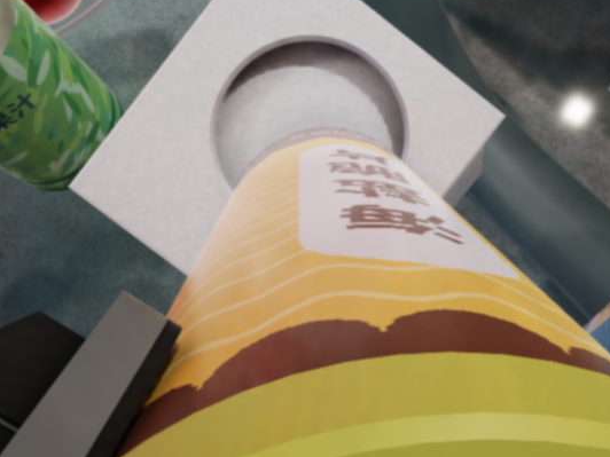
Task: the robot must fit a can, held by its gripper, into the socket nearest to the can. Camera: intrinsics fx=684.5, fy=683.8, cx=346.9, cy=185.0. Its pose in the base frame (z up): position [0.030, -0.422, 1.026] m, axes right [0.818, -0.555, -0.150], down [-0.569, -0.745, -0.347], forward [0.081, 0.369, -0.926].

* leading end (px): (326, 224)
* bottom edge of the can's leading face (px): (326, 316)

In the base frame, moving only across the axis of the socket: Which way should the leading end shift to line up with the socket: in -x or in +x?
+x

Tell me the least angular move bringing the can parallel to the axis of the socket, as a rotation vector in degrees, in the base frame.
[-6, 3, 1]

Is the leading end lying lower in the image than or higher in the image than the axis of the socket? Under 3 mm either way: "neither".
lower

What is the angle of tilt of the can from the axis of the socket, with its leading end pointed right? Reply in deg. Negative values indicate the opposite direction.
-1

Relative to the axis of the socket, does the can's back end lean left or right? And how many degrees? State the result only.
right, 1°
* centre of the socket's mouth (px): (310, 135)
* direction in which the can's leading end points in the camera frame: [-0.07, -0.17, 0.98]

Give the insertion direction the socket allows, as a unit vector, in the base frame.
[0.07, 0.43, -0.90]
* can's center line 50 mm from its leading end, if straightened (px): (329, 243)
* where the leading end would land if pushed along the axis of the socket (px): (326, 222)
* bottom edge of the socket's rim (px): (310, 235)

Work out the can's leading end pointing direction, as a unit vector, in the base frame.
[0.12, 0.53, -0.84]

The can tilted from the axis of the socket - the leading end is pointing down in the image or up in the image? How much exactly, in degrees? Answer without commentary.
up, 7°

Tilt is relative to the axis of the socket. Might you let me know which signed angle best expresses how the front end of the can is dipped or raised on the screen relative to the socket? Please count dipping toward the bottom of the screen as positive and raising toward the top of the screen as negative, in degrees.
-7°
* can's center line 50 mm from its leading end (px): (333, 264)
